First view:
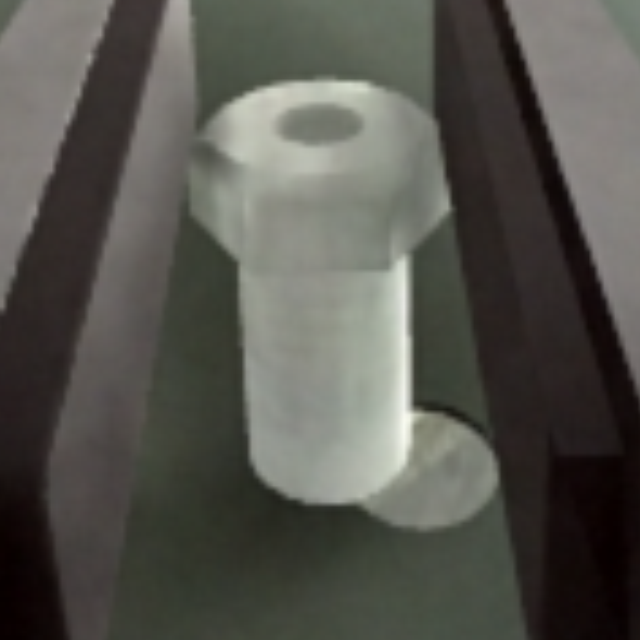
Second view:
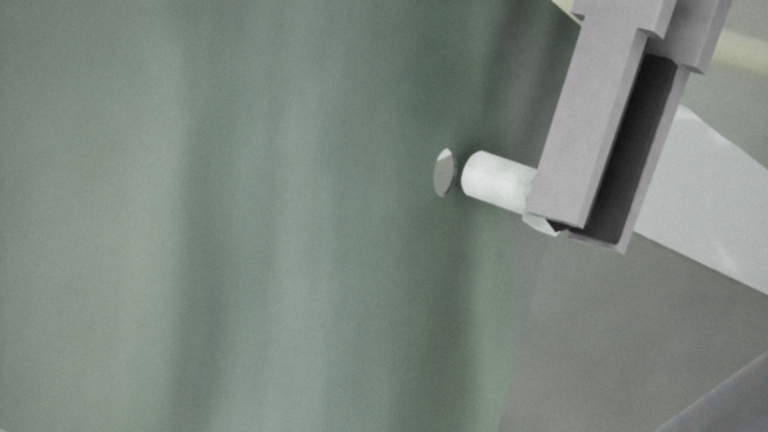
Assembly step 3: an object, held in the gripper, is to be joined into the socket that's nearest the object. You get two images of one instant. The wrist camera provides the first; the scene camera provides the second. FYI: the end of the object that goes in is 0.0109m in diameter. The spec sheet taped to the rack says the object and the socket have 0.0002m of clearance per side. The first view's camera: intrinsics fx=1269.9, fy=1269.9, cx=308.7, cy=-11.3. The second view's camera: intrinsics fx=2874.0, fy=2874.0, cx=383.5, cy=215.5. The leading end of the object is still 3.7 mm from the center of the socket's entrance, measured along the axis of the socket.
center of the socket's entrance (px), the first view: (419,462)
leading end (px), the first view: (329,453)
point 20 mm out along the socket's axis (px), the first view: (422,243)
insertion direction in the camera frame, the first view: [0.03, 0.88, 0.47]
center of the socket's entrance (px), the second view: (445,172)
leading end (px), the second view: (473,172)
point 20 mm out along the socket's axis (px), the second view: (521,185)
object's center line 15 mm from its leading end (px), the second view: (527,191)
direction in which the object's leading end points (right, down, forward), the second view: [-0.81, -0.30, 0.50]
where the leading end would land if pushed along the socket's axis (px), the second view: (459,170)
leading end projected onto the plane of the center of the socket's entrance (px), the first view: (331,491)

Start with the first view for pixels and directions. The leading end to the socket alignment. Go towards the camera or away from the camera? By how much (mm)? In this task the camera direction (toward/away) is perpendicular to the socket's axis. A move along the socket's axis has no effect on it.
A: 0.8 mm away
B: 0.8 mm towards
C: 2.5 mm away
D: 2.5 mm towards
C

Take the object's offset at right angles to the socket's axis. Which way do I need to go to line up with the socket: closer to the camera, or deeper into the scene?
Deeper into the scene.

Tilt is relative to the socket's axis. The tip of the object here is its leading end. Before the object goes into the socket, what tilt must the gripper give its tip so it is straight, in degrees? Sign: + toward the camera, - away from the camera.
-9°

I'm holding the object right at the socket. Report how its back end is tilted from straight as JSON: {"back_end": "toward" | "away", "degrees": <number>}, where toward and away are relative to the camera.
{"back_end": "away", "degrees": 9}

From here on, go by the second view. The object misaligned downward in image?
No

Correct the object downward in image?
Yes
